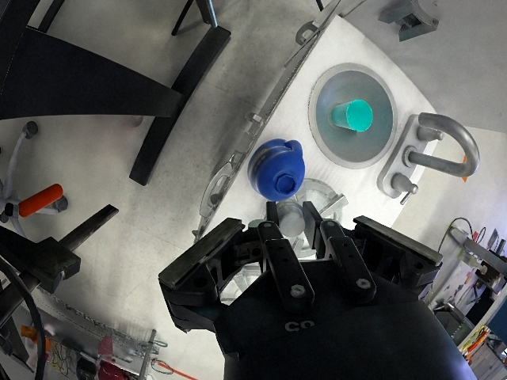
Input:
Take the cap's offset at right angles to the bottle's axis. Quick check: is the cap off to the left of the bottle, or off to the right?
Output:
It's off to the left.
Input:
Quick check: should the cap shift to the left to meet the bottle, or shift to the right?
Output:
It should shift to the right.
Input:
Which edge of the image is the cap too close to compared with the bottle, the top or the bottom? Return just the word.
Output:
bottom
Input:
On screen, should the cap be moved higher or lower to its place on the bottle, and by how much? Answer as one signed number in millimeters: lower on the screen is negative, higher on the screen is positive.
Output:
+13.9 mm
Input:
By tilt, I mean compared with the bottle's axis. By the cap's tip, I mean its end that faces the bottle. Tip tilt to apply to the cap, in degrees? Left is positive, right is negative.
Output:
+5°
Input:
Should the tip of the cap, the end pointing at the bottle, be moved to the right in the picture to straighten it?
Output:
No
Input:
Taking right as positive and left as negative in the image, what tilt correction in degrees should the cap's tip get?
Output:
-5°
